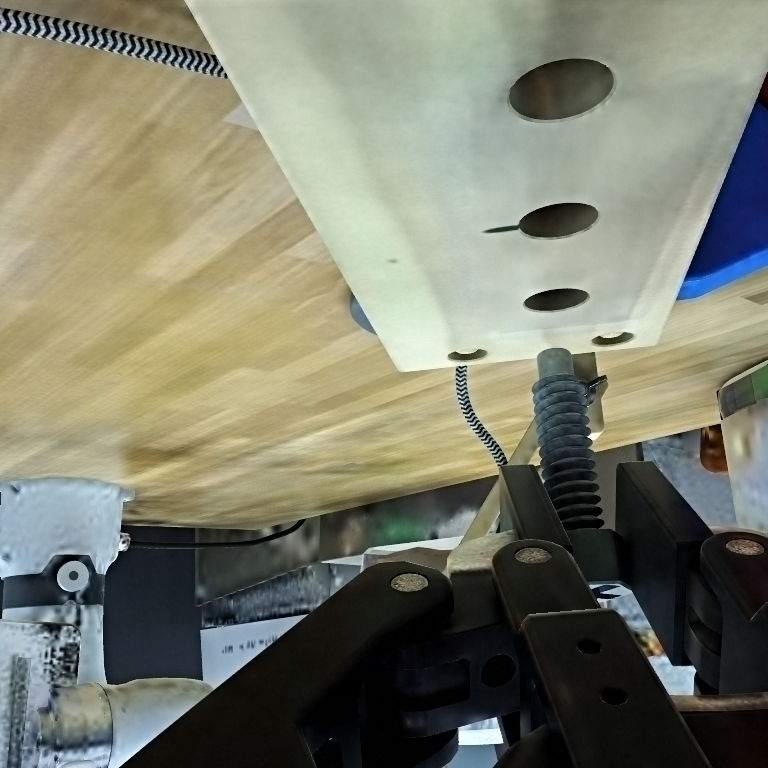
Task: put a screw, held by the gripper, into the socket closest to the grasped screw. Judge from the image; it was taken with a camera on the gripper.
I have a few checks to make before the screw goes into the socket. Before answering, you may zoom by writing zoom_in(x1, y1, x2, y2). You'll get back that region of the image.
zoom_in(398, 190, 768, 560)
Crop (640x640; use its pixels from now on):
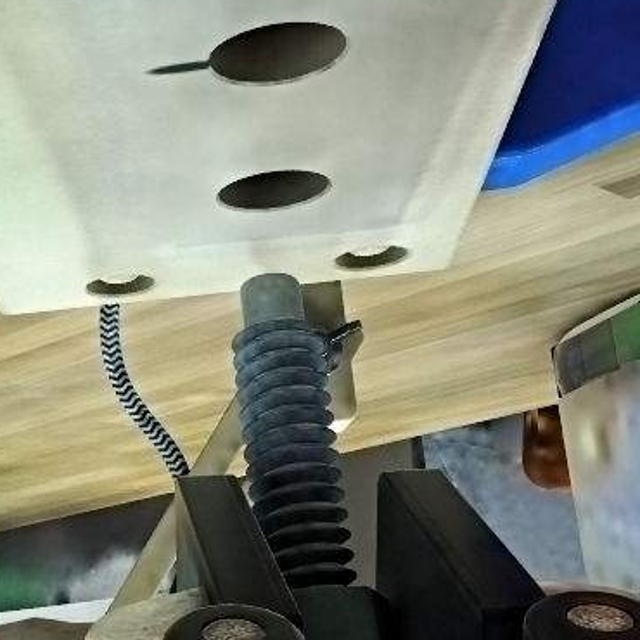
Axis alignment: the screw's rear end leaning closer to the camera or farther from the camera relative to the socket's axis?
closer
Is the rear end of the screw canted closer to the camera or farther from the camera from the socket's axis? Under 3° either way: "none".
closer
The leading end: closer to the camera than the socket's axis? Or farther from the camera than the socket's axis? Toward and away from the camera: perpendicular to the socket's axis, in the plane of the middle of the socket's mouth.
closer
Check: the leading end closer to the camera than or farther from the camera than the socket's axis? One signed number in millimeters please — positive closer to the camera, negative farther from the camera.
+3.3
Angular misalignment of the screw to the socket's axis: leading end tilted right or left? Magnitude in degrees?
left, 1°
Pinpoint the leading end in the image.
[269, 284]
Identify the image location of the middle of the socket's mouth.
[273, 191]
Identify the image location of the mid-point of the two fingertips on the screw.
[306, 556]
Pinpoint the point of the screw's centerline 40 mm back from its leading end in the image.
[309, 597]
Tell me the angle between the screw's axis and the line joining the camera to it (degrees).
63°
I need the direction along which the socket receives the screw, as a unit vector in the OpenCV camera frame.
[-0.06, -0.96, 0.28]
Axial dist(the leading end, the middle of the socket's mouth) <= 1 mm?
no
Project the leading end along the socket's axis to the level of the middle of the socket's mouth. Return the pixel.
[257, 184]
